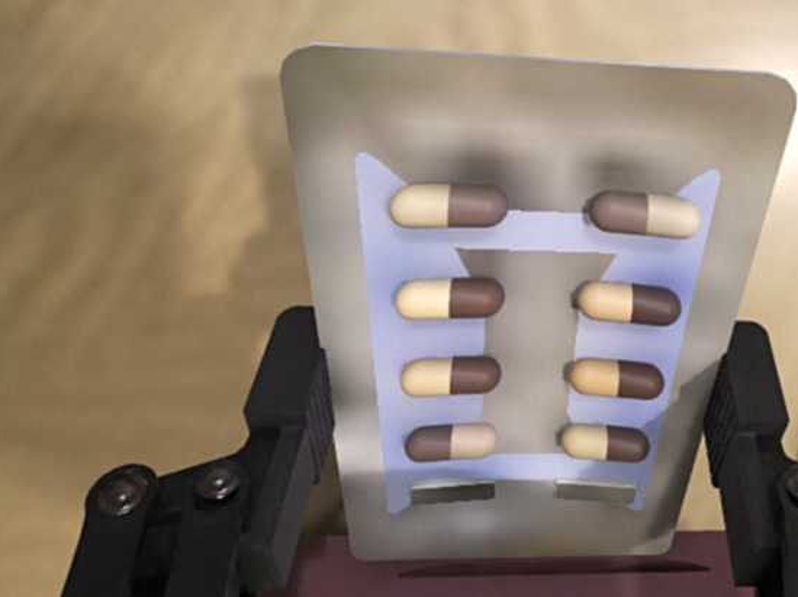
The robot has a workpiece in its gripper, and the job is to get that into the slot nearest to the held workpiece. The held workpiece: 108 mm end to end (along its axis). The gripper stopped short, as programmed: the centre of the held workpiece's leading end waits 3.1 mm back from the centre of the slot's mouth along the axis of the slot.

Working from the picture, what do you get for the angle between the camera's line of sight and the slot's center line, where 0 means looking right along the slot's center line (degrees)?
30
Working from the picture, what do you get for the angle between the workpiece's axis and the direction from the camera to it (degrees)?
27
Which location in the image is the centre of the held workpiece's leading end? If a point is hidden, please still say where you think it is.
(514, 557)
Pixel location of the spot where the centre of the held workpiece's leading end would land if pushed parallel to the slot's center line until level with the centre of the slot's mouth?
(513, 566)
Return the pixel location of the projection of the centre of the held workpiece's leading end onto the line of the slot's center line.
(559, 558)
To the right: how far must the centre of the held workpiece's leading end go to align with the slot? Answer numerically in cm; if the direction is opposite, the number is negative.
0.86
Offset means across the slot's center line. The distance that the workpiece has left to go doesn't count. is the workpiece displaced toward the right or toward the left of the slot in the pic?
toward the left
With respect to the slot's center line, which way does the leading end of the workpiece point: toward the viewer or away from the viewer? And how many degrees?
3 degrees away
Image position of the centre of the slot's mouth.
(558, 567)
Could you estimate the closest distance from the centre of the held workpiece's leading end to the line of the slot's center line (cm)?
0.86
